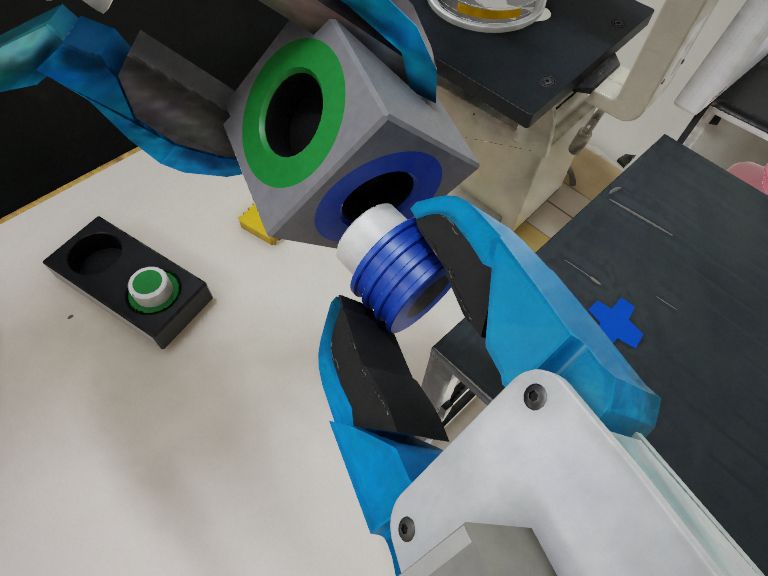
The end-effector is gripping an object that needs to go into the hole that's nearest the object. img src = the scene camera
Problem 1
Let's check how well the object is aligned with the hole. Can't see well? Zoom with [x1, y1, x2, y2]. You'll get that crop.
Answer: [230, 110, 480, 360]
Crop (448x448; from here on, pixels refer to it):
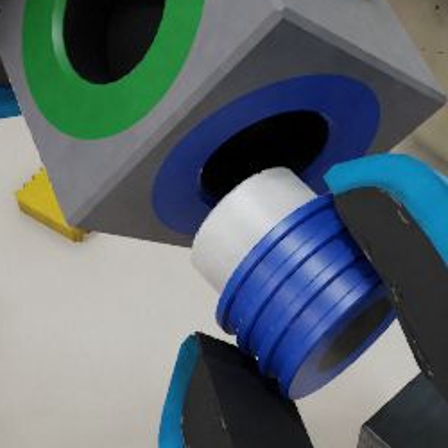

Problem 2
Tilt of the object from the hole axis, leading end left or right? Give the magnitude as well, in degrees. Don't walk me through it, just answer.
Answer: 17° left

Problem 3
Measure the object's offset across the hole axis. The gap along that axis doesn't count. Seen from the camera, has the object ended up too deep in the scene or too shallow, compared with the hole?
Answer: Too deep

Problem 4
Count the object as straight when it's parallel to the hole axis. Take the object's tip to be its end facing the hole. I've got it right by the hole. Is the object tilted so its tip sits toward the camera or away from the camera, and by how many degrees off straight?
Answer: Tip toward the camera, 5°

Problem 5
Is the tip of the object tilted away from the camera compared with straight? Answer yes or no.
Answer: no

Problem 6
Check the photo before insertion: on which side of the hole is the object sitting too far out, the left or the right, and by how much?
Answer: The left, 11.5 mm

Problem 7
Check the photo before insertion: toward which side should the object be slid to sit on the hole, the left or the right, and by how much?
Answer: The right, 11.5 mm
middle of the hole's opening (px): (268, 163)
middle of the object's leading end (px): (240, 218)
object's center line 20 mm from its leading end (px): (298, 276)
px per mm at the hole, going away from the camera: 2.2
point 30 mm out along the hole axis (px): (322, 268)
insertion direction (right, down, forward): [-0.41, -0.84, 0.36]
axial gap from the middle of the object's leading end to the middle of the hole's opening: 8.6 mm
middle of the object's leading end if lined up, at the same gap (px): (283, 192)
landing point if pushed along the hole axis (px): (226, 189)
